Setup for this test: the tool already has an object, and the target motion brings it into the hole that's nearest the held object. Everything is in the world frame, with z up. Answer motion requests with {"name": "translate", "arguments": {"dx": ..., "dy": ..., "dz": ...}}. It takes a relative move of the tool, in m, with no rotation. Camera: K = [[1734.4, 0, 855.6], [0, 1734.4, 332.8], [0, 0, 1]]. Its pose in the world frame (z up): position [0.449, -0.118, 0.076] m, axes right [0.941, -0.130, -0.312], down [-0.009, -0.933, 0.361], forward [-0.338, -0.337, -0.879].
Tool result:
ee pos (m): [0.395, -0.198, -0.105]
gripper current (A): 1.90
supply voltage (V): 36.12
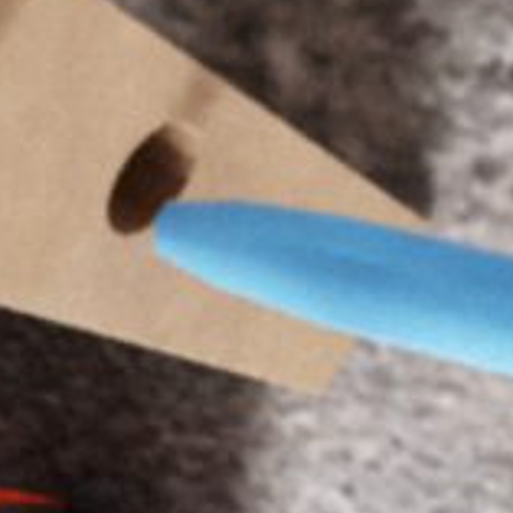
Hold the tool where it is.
{"name": "translate", "arguments": {"dx": 0.000, "dy": 0.000, "dz": 0.000}}
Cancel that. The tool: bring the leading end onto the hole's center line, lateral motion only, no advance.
{"name": "translate", "arguments": {"dx": 0.002, "dy": 0.002, "dz": -0.003}}
